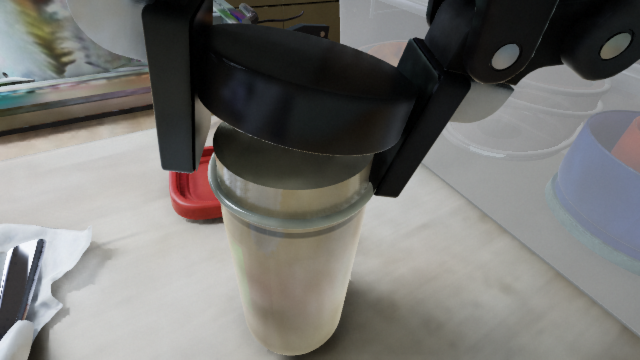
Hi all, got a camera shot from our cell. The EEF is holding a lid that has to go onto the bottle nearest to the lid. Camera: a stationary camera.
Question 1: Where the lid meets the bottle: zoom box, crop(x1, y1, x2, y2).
crop(80, 0, 440, 360)
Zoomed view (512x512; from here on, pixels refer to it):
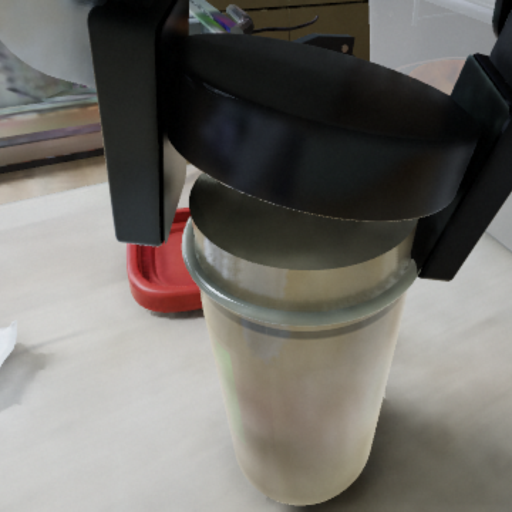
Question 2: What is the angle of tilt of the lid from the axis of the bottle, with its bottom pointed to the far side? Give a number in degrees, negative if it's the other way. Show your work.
Bottom at (318, 145)
10 mm back along its center line: (331, 87)
If it were straight, that would be at (320, 87)
The difference has a component of 2.6 px to the far side
At about 2.34 px/mm, that's 2.6 / 2.34 = 1.1 mm
Its top leans asin(1.1 / 10) = 6° that way, so its bottom points to the near side
Final answer: -6
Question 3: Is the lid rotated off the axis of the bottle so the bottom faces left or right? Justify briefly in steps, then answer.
Bottom at (318, 145)
10 mm back along its center line: (331, 87)
If it were straight, that would be at (320, 87)
The difference has a component of 11.2 px right
At about 6.24 px/mm, that's 11.2 / 6.24 = 1.8 mm
Its top leans asin(1.8 / 10) = 10° that way, so its bottom points left
Final answer: Left
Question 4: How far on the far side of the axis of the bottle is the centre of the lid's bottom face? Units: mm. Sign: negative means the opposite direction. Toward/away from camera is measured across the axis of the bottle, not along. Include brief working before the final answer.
Bottom at (318, 145), bottle at (307, 192)
Gap along the axis ≈ 12.0 mm
Pushed straight on, it lands at (316, 202)
Its miss has a component of 9.5 px to the near side
Scale that way ≈ 2.88 px/mm
Offset = 9.5 / 2.88 = 3.3 mm
Final answer: -3.3
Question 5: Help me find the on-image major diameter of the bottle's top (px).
230
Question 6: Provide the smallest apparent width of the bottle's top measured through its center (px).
130
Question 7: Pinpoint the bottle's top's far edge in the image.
(309, 139)
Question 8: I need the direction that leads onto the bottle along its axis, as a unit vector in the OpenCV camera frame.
[-0.06, 0.75, 0.66]
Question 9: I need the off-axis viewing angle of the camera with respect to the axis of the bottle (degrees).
57
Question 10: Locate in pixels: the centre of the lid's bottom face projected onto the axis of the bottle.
(307, 136)
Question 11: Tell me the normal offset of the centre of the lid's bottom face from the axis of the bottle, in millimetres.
3.8
